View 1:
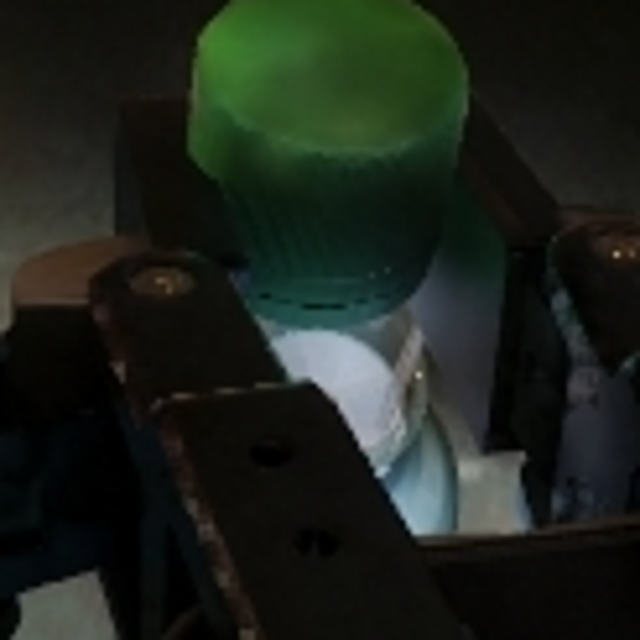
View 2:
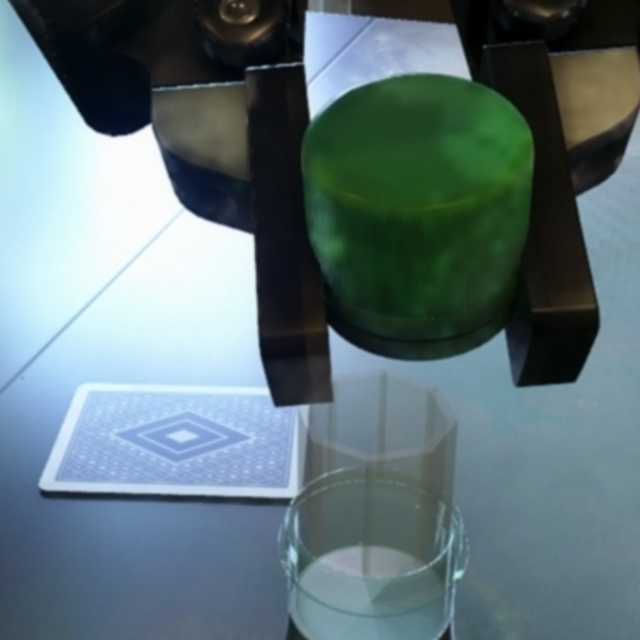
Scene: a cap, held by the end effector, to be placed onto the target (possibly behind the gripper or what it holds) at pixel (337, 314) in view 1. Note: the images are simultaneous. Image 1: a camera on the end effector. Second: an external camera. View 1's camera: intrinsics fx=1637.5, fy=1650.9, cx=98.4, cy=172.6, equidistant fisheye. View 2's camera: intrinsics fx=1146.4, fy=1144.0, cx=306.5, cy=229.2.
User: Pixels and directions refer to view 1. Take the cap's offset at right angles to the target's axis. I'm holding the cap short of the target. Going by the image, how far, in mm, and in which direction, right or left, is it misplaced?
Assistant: 4 mm, left
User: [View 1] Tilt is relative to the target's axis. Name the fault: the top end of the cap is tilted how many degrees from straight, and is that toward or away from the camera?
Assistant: 17 degrees away from the camera
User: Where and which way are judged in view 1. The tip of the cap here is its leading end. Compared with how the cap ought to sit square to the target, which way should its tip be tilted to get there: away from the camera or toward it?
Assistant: Away from the camera
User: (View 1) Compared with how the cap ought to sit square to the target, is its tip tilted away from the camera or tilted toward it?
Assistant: Toward it
